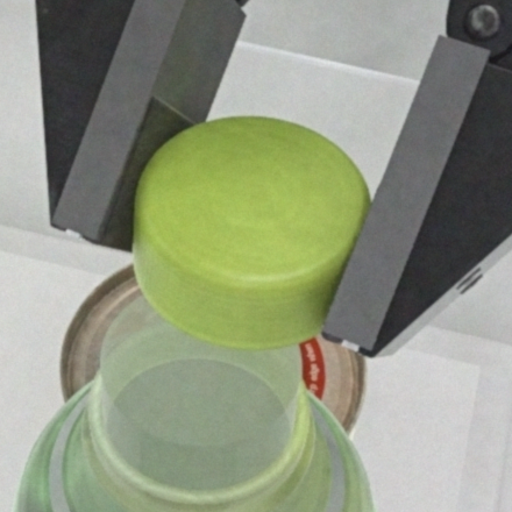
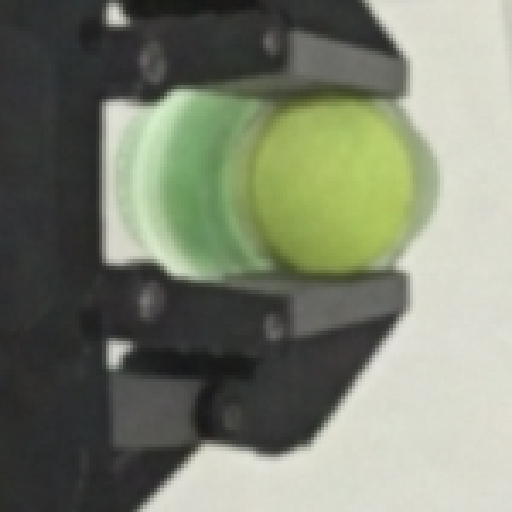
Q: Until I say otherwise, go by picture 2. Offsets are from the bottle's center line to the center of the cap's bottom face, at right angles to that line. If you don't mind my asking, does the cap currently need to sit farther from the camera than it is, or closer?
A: farther
